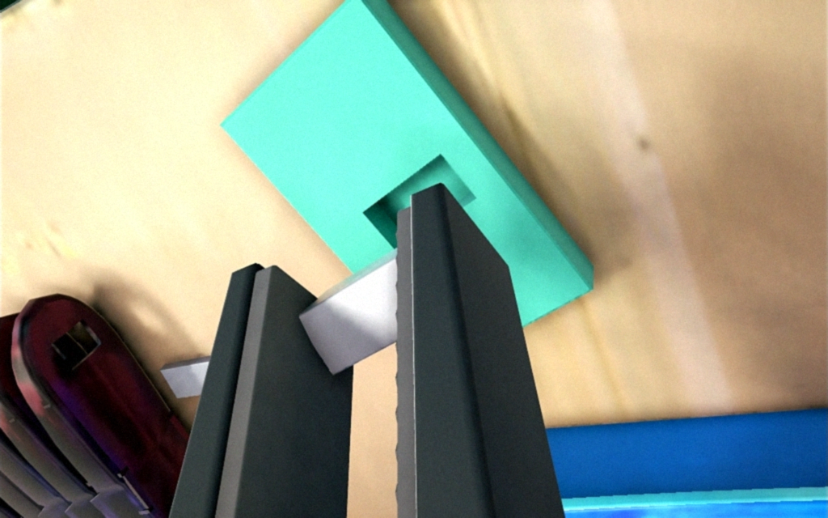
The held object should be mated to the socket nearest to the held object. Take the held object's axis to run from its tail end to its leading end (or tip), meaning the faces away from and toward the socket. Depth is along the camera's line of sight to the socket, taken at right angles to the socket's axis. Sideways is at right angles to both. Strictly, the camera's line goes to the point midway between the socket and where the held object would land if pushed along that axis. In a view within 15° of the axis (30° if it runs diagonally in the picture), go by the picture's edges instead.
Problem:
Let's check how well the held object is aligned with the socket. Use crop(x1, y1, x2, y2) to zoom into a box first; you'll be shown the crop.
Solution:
crop(270, 60, 560, 350)
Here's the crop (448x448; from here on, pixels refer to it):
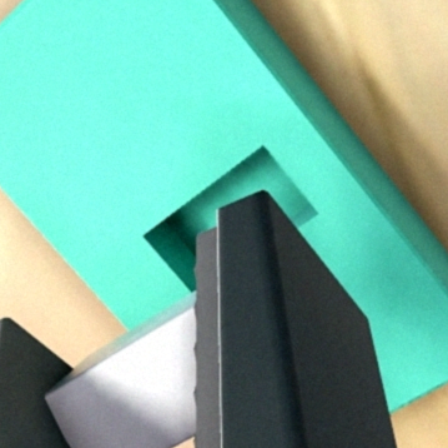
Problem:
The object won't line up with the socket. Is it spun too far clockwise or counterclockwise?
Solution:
It's spun 4° too far clockwise.
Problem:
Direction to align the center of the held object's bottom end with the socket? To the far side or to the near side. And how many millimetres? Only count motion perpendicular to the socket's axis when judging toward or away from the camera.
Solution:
far side, 2.0 mm
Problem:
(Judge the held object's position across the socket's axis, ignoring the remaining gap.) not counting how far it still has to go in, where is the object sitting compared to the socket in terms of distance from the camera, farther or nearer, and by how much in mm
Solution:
nearer, 2.0 mm
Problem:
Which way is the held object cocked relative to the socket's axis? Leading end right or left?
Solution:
right
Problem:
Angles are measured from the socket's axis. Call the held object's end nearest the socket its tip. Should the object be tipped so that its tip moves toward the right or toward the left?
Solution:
Its tip should move toward the left.
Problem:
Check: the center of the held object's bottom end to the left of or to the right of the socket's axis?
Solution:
right
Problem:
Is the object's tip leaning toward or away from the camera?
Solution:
It's leaning away from the camera.
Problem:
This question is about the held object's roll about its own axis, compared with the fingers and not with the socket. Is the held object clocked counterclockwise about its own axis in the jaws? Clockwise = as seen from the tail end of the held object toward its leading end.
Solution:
yes
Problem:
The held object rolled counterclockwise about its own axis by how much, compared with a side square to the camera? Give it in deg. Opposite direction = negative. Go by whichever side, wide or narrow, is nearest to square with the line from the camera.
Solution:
-15
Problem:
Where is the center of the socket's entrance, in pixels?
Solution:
(228, 225)
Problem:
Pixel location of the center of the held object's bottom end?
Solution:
(191, 351)
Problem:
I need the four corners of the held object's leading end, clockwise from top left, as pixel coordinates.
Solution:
(89, 355), (245, 260), (302, 348), (142, 435)
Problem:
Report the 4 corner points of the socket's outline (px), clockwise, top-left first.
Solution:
(142, 235), (263, 145), (318, 213), (196, 297)
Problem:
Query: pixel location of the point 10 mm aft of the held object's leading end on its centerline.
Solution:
(156, 389)
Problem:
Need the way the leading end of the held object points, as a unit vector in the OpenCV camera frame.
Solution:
[0.29, -0.30, 0.91]
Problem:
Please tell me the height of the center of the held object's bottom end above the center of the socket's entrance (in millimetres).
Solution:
31.2 mm
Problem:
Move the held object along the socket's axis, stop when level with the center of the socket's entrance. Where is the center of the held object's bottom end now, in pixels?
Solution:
(258, 225)
